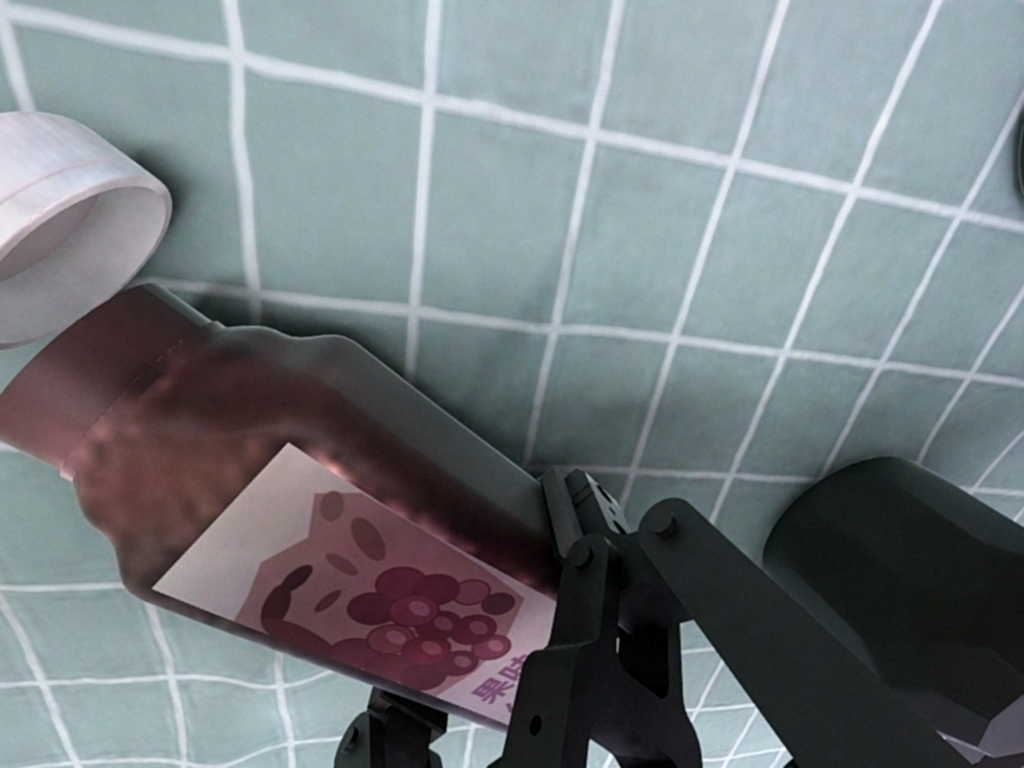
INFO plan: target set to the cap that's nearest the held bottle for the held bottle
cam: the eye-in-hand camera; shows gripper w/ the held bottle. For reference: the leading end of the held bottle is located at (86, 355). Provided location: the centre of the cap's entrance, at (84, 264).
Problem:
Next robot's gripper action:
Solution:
Shift the held bottle 13 mm up in the image and 3 mm closer to the camera. Then slide it straight in.
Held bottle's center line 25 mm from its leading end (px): (217, 430)
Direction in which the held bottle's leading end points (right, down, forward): [-0.69, -0.60, -0.41]
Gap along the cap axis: 10 mm
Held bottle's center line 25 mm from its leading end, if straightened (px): (218, 429)
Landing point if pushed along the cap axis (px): (27, 321)
